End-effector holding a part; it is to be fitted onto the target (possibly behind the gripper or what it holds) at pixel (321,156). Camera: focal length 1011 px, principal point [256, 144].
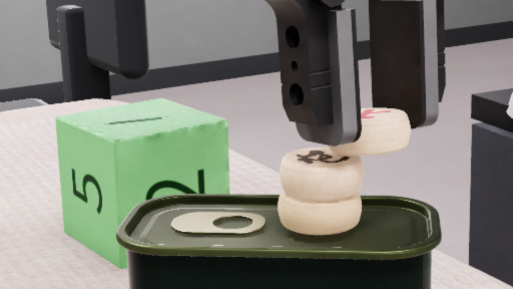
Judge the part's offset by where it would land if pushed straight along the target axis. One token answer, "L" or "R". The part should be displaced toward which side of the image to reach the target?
L

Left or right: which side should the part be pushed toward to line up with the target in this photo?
left

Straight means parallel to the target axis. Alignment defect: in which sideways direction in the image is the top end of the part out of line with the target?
Left

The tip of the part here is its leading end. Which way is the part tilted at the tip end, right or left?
Right

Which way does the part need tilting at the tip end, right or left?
Left

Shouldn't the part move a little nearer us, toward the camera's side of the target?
Yes

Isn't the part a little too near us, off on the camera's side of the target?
No

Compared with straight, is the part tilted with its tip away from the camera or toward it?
It's tilted with its tip toward the camera.
